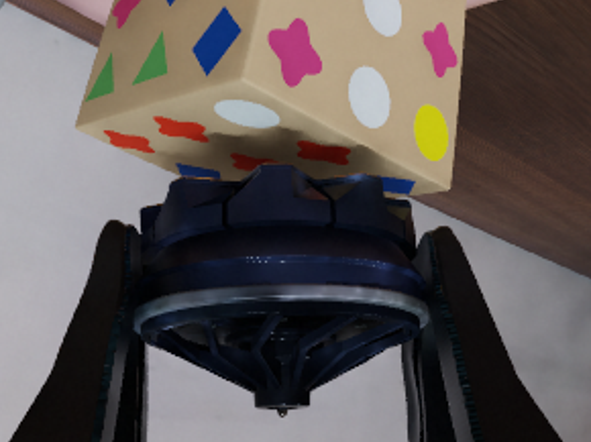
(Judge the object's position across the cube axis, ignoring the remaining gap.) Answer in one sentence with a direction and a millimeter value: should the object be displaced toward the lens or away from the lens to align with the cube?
It should be displaced 7.9 mm away from the lens.
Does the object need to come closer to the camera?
No.
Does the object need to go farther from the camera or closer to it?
Farther from the camera, by 7.9 mm.
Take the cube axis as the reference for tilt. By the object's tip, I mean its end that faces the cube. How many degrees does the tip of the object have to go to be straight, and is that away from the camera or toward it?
6°, toward the camera
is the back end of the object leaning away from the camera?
no
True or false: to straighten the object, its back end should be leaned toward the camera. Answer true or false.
false
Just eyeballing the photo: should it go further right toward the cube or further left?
It should go further left.
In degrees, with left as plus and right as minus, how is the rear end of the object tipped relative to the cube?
-11°
